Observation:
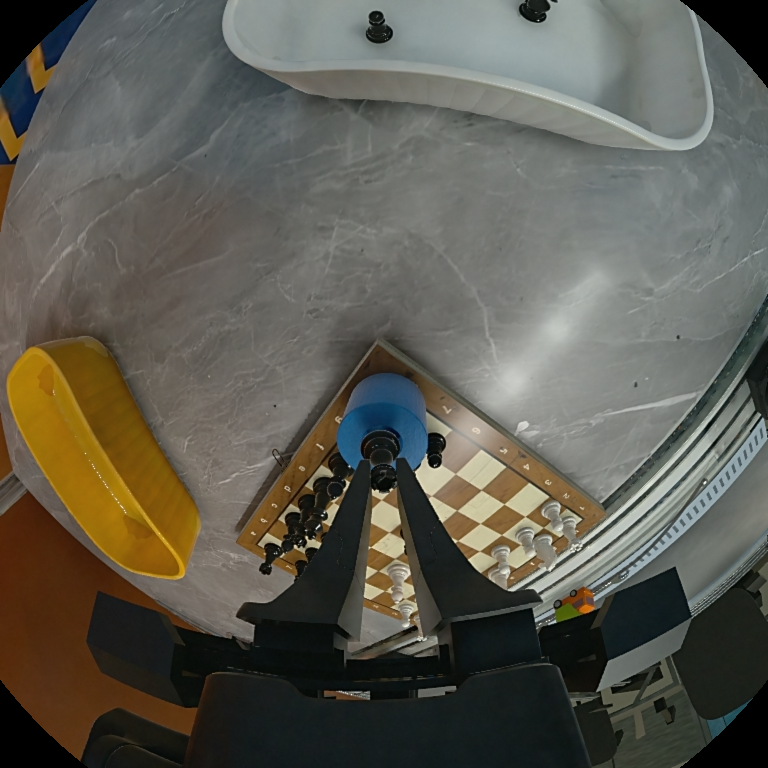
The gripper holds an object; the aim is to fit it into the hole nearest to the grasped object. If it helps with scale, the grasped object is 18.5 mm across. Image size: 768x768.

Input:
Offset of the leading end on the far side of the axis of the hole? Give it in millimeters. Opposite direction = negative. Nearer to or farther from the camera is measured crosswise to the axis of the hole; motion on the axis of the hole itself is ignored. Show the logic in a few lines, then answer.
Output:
Leading end at (380, 446), hole at (381, 443)
Gap along the axis ≈ 12.1 mm
Pushed straight in, it lands at (382, 432)
Its miss has a component of 10.9 px towards the camera
Scale that way ≈ 1.67 px/mm
Offset = 10.9 / 1.67 = 6.5 mm
Answer: -6.5

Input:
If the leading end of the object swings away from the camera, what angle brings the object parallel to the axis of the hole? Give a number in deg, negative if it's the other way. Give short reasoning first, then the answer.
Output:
Leading end at (380, 446)
20 mm back along its center line: (382, 471)
If it were straight, that would be at (375, 473)
The difference has a component of 2.4 px towards the camera
At about 1.87 px/mm, that's 2.4 / 1.87 = 1.3 mm
Its tail end leans asin(1.3 / 20) = 4° that way, so its leading end points away from the camera
Answer: -4

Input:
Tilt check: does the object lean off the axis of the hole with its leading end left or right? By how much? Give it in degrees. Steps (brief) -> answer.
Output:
Leading end at (380, 446)
20 mm back along its center line: (382, 471)
If it were straight, that would be at (375, 473)
The difference has a component of 6.6 px right
At about 2.42 px/mm, that's 6.6 / 2.42 = 2.7 mm
Its tail end leans asin(2.7 / 20) = 8° that way, so its leading end points left
Answer: 8 degrees left

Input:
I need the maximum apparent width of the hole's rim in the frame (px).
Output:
42

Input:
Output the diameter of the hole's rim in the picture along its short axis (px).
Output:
35

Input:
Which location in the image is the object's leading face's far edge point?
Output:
(377, 462)

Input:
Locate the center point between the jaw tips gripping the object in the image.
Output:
(380, 465)

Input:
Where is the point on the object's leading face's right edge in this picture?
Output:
(399, 448)

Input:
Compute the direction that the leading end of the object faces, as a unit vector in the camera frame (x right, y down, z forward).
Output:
[-0.06, -0.35, 0.93]
